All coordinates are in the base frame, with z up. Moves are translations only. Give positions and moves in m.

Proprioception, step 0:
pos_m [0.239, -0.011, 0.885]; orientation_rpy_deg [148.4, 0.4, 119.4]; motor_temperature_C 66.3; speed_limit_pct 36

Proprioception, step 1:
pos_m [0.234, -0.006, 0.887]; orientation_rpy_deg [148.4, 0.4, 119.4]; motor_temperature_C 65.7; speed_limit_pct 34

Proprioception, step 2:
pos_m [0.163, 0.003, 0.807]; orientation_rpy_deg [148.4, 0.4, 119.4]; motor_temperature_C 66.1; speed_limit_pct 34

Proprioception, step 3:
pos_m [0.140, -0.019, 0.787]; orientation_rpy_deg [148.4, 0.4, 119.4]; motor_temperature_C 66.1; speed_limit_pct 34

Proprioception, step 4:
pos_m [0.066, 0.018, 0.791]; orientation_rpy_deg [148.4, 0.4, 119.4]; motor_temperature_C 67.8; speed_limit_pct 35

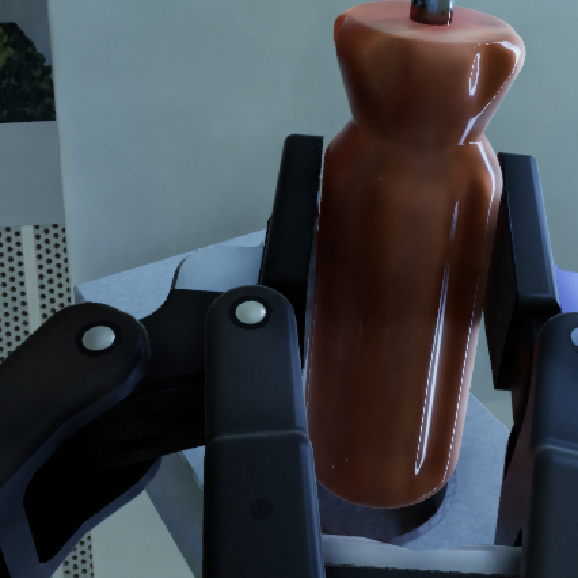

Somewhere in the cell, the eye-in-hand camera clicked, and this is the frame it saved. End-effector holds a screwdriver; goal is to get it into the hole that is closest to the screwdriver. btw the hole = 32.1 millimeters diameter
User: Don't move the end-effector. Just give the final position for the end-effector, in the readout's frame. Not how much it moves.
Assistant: [0.066, 0.018, 0.791]
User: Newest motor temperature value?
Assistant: 67.8 C
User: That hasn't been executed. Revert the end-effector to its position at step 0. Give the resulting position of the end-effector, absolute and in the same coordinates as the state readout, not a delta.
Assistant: [0.239, -0.011, 0.885]
